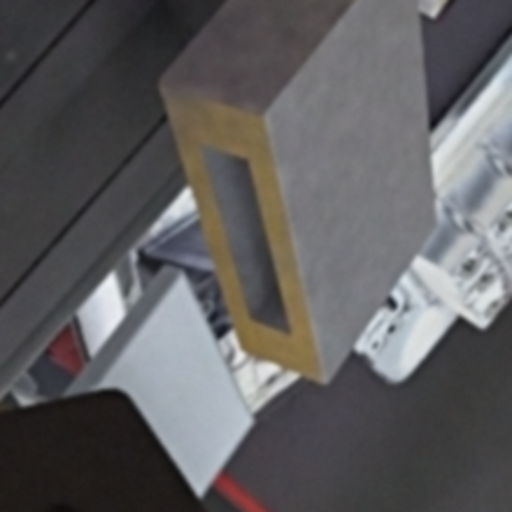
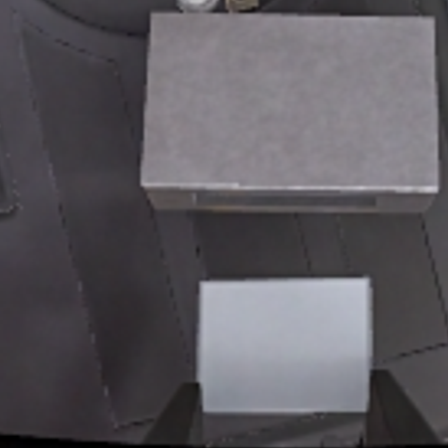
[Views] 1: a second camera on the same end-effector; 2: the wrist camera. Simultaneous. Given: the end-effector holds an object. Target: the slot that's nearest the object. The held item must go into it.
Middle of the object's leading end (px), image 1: (213, 347)
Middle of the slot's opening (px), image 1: (249, 247)
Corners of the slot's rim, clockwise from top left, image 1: (199, 143), (248, 159), (292, 336), (249, 319)
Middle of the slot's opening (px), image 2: (286, 200)
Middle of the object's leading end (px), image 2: (285, 280)
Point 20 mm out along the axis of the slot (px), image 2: (284, 317)
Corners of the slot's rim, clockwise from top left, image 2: (191, 194), (380, 196), (376, 207), (195, 204)
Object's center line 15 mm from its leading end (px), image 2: (284, 374)
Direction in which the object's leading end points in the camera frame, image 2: [0.00, -0.96, 0.26]
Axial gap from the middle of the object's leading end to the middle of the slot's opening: 14.7 mm
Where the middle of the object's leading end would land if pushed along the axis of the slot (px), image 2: (286, 193)
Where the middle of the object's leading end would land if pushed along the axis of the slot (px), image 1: (280, 258)
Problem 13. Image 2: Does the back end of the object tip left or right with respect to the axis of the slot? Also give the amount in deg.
1° right
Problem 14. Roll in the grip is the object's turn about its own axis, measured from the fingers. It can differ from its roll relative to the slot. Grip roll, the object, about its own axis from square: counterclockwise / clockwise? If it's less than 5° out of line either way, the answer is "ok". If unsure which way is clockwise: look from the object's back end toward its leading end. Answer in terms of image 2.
Counterclockwise
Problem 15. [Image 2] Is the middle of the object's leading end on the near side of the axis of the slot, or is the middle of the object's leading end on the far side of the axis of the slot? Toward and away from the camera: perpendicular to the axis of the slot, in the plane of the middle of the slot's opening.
Near side
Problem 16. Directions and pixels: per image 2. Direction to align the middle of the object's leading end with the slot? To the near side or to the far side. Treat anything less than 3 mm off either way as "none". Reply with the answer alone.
Far side
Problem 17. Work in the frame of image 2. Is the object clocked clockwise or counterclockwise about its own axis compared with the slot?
Counterclockwise
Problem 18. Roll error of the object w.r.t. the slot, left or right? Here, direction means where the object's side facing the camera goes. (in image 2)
Left
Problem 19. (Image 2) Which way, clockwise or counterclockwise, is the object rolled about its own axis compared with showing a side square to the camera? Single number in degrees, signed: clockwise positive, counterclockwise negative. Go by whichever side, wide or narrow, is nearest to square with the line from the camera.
-7
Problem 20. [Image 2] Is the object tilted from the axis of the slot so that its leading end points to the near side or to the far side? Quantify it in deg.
0°
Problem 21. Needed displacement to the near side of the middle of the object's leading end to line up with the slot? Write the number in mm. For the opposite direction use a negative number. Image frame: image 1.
-2.4
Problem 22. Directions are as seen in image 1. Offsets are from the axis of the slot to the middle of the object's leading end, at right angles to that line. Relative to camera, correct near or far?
Far
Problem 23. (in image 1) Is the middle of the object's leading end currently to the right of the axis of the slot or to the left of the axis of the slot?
Right
